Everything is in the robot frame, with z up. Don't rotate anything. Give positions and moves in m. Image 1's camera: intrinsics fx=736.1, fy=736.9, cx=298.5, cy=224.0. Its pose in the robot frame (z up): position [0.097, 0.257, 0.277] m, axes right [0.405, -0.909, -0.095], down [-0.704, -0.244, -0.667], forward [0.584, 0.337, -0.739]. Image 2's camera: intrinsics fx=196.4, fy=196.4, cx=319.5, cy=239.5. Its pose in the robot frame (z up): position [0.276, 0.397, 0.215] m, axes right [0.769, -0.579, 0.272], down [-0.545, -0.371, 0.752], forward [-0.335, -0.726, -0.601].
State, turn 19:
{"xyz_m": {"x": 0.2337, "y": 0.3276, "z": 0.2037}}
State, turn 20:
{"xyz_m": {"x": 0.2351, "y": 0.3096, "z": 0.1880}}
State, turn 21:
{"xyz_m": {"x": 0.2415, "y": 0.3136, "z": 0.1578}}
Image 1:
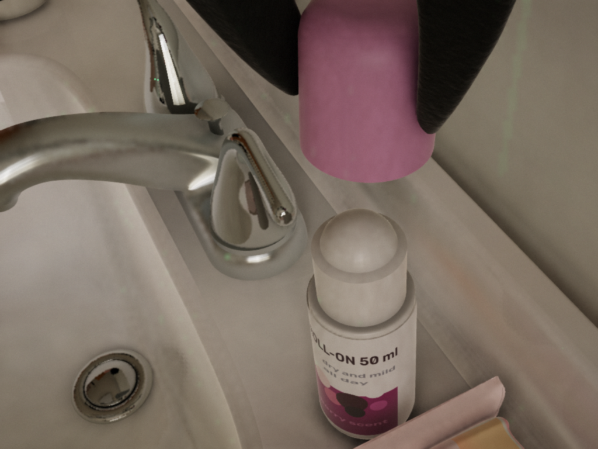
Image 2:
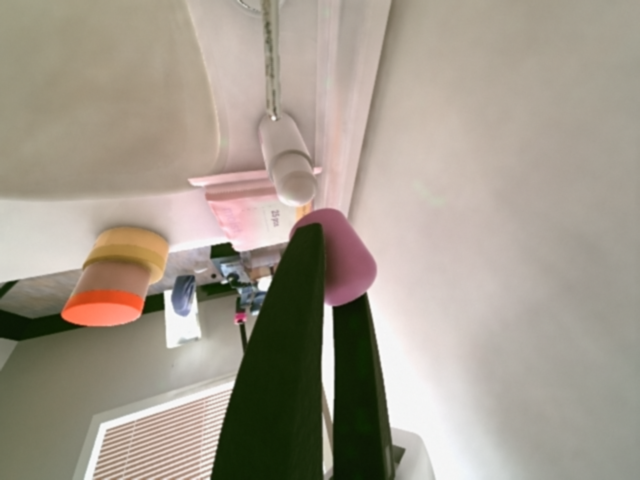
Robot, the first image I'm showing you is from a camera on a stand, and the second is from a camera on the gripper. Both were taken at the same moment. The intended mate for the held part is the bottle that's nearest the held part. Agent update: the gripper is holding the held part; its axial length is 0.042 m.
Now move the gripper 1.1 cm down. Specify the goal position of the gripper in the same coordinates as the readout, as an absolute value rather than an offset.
{"x": 0.2415, "y": 0.3136, "z": 0.1468}
